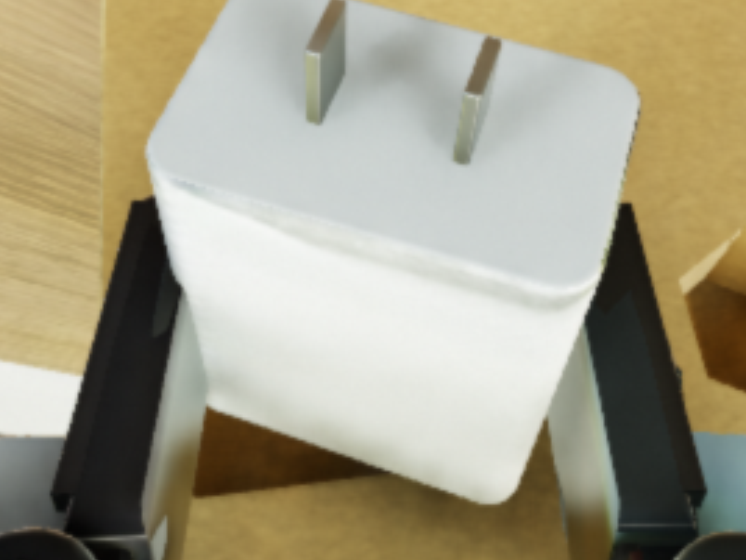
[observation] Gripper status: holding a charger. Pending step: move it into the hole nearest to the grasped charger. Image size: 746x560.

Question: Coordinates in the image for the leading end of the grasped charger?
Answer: (379, 363)

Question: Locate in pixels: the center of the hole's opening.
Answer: (330, 370)

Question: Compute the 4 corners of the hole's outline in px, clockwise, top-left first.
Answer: (163, 288), (471, 255), (508, 458), (168, 502)

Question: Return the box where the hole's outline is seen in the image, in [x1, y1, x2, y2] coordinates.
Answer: [163, 255, 508, 502]

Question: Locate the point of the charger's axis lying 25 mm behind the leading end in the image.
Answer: (385, 258)

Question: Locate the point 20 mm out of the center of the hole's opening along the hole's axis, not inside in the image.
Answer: (327, 313)

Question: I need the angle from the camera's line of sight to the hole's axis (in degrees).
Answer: 17

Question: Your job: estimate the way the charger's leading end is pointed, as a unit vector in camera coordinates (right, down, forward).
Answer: [-0.03, 0.61, 0.79]

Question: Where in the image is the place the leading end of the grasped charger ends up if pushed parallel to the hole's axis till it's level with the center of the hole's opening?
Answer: (378, 375)

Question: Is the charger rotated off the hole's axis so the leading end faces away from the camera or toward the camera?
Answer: toward

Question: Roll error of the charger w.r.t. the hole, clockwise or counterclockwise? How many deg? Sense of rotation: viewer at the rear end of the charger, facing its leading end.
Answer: 27 degrees clockwise

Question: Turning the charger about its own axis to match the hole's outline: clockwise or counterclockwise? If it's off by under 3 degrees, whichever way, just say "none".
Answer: counterclockwise

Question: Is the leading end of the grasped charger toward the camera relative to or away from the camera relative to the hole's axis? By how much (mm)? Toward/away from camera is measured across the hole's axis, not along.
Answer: 0.5 mm toward

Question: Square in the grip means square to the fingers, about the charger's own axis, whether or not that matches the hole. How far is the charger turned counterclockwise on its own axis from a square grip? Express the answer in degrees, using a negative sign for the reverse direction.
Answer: -18

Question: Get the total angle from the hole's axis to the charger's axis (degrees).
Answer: 7
